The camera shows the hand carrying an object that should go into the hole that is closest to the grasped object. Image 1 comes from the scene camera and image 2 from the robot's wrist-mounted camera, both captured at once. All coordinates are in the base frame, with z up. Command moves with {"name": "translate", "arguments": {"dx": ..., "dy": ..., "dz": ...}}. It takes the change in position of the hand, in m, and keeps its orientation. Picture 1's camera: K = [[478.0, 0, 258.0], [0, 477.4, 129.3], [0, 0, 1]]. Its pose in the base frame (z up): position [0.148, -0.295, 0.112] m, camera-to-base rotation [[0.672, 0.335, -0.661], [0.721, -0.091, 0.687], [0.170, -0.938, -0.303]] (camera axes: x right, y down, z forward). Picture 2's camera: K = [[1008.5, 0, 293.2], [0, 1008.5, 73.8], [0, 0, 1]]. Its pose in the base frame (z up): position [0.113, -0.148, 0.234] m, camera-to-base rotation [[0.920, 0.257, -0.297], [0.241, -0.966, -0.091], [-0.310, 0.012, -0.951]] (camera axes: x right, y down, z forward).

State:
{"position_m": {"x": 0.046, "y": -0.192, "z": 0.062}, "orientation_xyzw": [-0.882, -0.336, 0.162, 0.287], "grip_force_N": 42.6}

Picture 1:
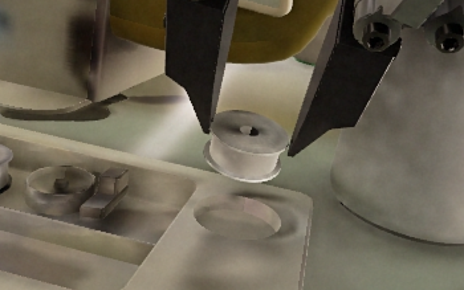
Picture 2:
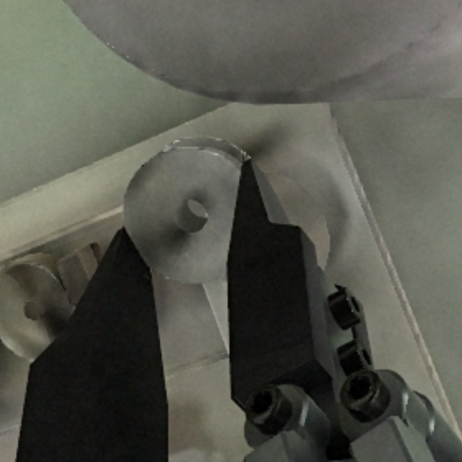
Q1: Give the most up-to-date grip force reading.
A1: 42.6 N
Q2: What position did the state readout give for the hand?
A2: {"x": 0.046, "y": -0.192, "z": 0.062}
